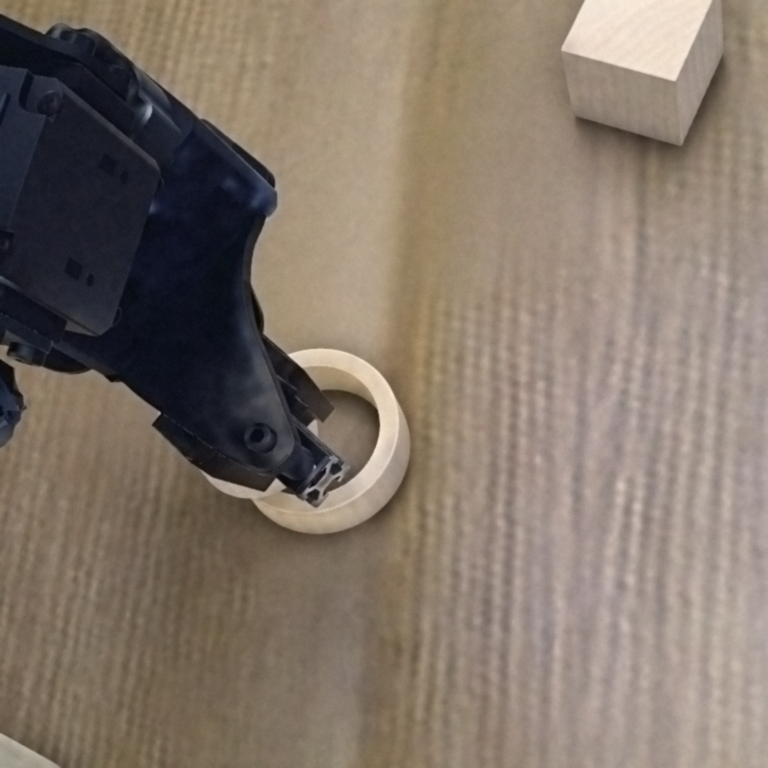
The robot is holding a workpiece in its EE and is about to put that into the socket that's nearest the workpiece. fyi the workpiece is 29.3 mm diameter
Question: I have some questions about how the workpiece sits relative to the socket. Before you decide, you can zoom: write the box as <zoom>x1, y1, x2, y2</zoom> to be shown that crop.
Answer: <zoom>110, 310, 500, 700</zoom>
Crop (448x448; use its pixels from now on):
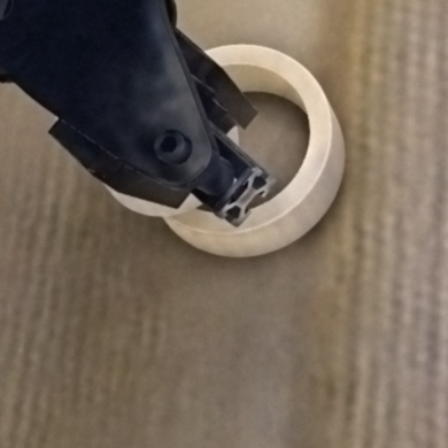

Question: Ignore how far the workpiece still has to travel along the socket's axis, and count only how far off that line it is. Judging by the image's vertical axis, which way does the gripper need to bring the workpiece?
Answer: Up
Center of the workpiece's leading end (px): (169, 149)
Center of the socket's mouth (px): (230, 136)
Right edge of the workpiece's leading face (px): (239, 143)
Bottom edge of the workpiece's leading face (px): (166, 216)
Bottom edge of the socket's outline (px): (229, 212)
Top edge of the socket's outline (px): (232, 62)
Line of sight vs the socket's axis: 26°
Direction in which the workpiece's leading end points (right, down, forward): [0.21, 0.42, 0.88]
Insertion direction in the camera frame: [0.20, 0.40, 0.90]
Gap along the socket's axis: 1.3 mm
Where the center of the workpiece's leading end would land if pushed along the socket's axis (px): (170, 151)
